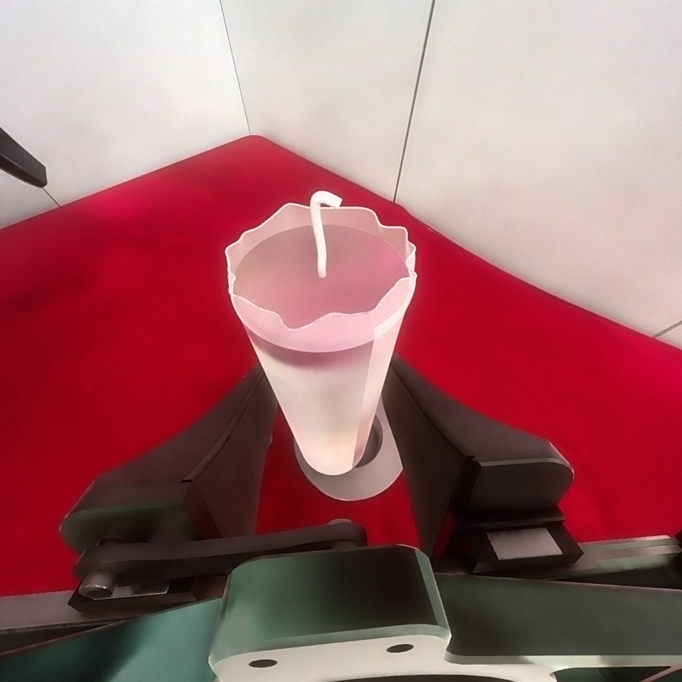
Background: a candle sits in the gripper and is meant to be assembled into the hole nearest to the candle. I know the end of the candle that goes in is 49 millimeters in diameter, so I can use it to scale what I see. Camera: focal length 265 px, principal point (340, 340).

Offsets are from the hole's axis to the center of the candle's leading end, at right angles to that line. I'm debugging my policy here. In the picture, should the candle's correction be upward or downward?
Upward

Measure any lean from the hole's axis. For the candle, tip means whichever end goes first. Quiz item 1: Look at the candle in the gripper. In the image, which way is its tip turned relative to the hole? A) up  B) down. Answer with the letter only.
B

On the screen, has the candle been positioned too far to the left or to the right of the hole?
It has been positioned too far to the left.

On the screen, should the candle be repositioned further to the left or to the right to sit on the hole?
It should be repositioned further to the right.
